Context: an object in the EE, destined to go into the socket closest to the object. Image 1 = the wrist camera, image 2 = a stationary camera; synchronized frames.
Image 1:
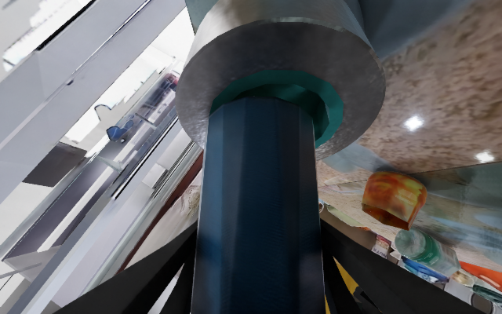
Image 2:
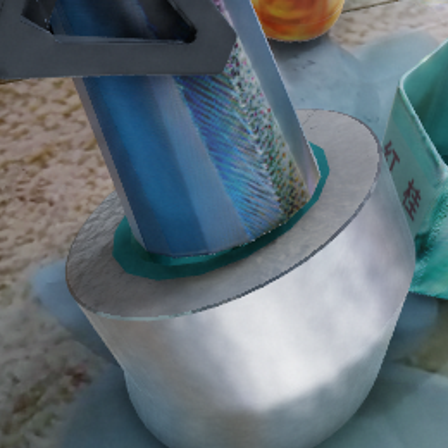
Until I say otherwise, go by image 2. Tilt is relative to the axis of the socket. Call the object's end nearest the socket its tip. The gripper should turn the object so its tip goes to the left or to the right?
So the tip goes to the right.

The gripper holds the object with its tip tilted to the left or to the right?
The tip is tilted to the left.

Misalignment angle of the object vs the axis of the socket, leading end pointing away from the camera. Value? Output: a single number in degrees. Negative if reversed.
-1

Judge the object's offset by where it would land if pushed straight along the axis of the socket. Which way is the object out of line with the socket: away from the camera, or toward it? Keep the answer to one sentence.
It is out of line toward the camera.

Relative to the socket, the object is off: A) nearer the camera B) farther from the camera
A

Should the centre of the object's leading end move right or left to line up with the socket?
left

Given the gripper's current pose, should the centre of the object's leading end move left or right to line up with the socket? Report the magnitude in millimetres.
3.3 mm left
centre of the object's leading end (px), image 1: (259, 134)
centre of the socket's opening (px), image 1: (273, 129)
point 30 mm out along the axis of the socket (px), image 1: (274, 164)
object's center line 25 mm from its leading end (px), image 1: (258, 164)
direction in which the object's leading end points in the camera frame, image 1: [0.03, -0.90, 0.43]
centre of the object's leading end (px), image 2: (227, 200)
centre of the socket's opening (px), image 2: (218, 202)
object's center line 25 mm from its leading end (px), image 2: (204, 145)
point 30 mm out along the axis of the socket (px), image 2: (187, 140)
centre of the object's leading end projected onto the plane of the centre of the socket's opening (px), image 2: (231, 209)
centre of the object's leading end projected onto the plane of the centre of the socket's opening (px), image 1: (259, 129)
